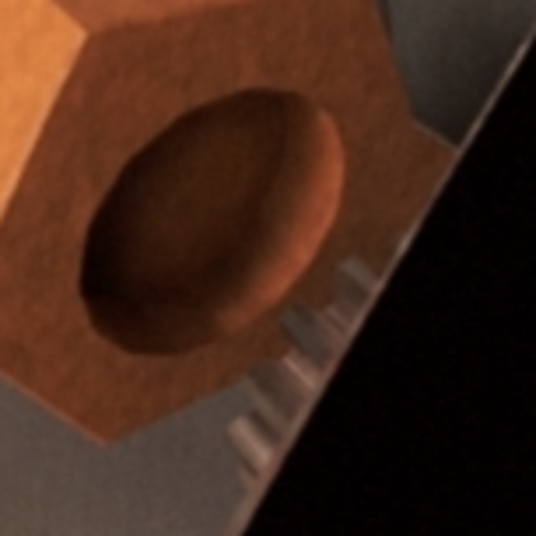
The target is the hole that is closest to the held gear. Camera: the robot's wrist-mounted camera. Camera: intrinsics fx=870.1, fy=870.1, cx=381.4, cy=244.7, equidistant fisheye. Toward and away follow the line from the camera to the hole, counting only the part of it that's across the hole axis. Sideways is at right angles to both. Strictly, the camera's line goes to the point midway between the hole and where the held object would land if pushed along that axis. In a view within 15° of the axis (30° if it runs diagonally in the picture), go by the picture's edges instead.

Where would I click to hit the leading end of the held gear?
(369, 369)

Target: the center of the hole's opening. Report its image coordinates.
(221, 231)

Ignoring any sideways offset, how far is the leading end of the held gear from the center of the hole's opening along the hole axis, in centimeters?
2.73 cm

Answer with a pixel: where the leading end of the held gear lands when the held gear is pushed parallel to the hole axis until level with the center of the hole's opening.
(243, 248)

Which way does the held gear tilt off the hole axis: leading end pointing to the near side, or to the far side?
Far side

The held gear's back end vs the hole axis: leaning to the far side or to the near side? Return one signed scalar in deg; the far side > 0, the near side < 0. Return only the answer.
-5

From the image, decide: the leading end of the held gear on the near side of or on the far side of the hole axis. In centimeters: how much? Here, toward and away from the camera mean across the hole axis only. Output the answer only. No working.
Far side, 0.61 cm
